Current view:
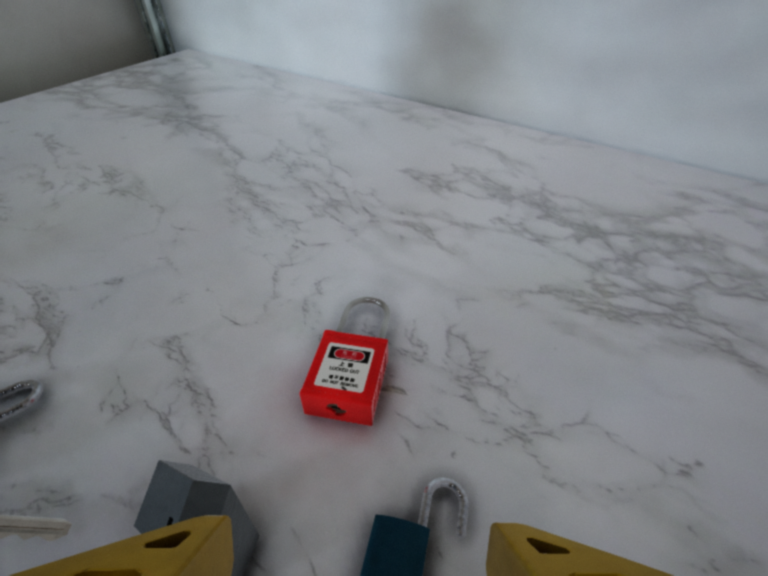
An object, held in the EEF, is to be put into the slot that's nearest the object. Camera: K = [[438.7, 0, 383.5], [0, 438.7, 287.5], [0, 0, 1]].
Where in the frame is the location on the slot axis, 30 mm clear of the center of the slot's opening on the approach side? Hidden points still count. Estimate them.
(69, 523)
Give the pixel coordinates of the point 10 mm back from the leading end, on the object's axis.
(28, 527)
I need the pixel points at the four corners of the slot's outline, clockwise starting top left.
(169, 516), (173, 519), (165, 542), (161, 539)
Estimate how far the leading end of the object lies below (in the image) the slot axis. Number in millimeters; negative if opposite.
1.3
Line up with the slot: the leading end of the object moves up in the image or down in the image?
up
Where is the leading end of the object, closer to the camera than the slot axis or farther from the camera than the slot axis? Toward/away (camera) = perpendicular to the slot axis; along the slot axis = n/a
closer
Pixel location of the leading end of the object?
(69, 529)
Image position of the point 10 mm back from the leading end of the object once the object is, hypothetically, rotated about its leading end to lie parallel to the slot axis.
(28, 527)
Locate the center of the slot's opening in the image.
(167, 529)
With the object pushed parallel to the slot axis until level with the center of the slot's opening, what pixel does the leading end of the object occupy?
(171, 534)
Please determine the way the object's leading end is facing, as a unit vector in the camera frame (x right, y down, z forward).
[0.67, 0.39, 0.63]
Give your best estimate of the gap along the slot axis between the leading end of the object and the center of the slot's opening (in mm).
30.5
